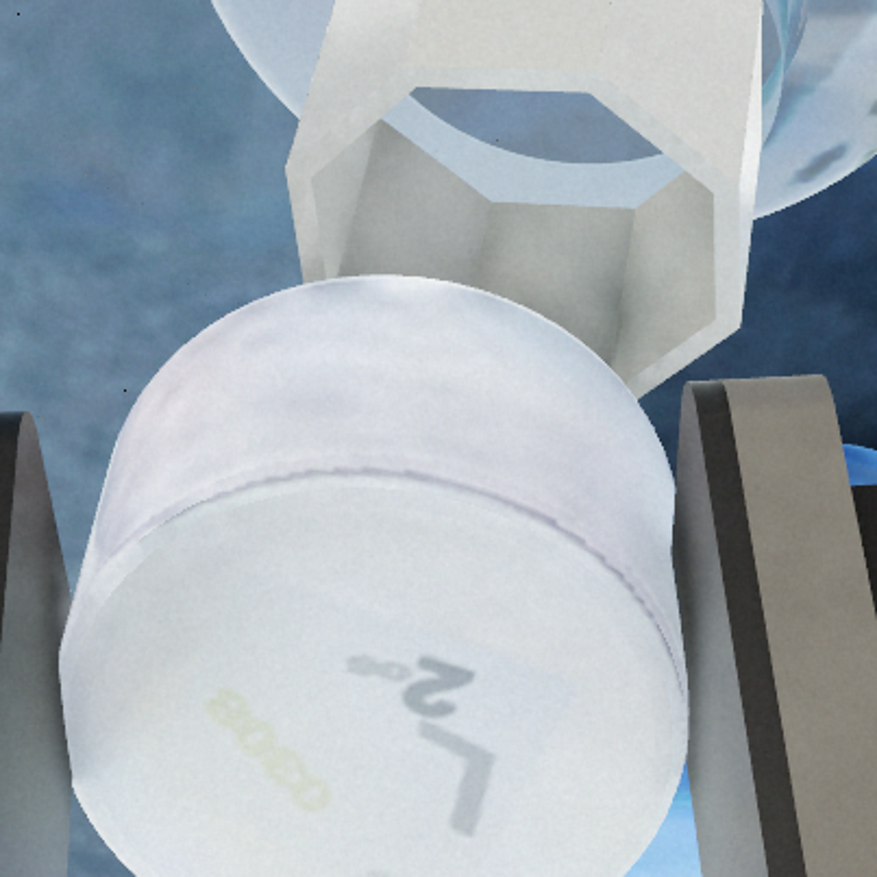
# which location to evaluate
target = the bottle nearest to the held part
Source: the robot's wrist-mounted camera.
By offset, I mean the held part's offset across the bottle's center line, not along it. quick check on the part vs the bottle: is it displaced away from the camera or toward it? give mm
away from the camera, 13.0 mm
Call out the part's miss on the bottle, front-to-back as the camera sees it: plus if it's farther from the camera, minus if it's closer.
+13.0 mm
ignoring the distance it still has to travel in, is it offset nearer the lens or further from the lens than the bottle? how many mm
further from the lens, 13.0 mm
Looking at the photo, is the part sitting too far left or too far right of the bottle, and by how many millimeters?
Too far left, 3.5 mm
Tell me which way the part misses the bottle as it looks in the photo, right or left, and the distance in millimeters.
Left, 3.5 millimeters
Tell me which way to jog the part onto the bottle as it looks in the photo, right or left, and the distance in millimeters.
Right, 3.5 millimeters
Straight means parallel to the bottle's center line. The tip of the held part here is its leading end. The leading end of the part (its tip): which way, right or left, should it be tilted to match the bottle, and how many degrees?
Right, 4°
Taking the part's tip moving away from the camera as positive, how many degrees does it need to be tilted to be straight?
-14°
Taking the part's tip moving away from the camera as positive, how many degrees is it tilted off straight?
14°
